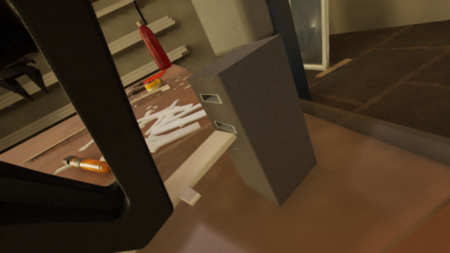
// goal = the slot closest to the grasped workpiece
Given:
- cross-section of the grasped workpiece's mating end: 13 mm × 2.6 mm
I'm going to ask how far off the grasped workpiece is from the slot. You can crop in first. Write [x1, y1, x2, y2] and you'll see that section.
[150, 70, 280, 200]
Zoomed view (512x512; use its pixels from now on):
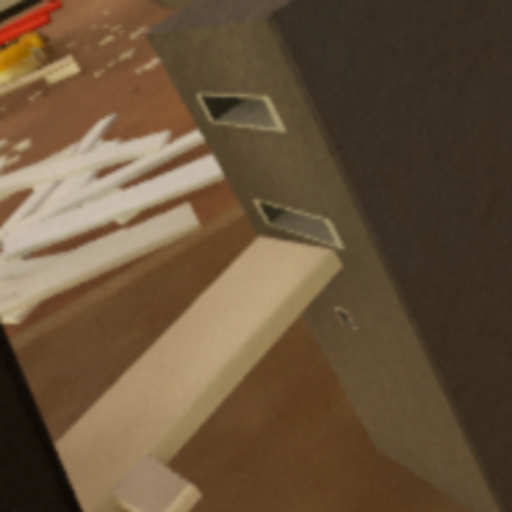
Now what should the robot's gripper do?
Tilt the grasped workpiece's back end 7° toward the top of the picture and 3° further from the camera, pivoting on its leading end. Shift the grasped workpiece 3 mm toward the top of the picture and 1 mm nearer to the camera. Then slide it straight in.
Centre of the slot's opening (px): [295, 222]
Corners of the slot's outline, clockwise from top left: [257, 201], [324, 220], [337, 245], [269, 223]
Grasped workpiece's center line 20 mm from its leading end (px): [175, 382]
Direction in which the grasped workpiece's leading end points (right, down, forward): [0.63, -0.66, 0.41]
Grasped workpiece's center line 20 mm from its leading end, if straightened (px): [157, 365]
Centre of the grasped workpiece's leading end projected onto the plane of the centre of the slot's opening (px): [307, 242]
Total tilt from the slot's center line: 8°
